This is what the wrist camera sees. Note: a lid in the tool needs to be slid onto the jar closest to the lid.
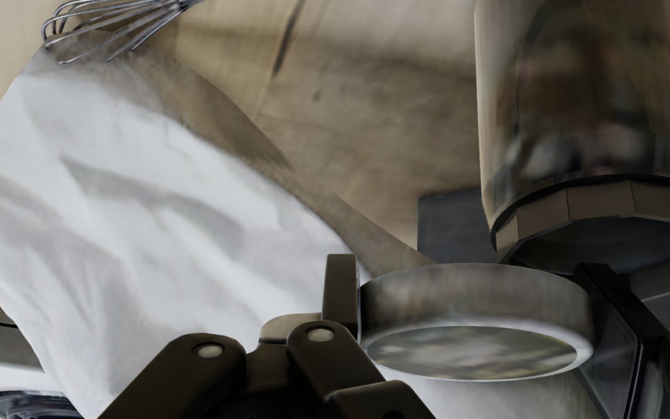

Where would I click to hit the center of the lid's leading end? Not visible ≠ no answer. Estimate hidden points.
x=467, y=305

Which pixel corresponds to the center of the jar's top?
x=605, y=266

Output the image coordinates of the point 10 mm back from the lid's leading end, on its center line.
x=468, y=347

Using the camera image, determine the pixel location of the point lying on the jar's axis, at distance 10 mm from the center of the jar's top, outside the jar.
x=611, y=307

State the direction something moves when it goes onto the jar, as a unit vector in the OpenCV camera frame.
[0.07, -0.86, 0.50]

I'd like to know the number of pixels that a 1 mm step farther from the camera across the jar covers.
1.9

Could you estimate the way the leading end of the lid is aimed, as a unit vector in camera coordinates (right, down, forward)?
[0.06, -0.89, 0.45]

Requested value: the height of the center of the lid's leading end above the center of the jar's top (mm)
9

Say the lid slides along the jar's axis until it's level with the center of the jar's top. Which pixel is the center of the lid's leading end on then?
x=466, y=269

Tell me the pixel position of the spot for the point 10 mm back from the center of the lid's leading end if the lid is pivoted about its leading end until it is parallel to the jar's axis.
x=468, y=346

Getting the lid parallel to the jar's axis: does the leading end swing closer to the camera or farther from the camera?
farther

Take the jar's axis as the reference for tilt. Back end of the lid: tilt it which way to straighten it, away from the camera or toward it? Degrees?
Toward the camera, 4°

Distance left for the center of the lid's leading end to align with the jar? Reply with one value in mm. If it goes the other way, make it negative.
-32

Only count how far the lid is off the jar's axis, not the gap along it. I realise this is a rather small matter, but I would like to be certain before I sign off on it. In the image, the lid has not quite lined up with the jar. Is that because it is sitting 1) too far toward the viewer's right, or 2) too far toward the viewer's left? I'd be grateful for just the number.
2
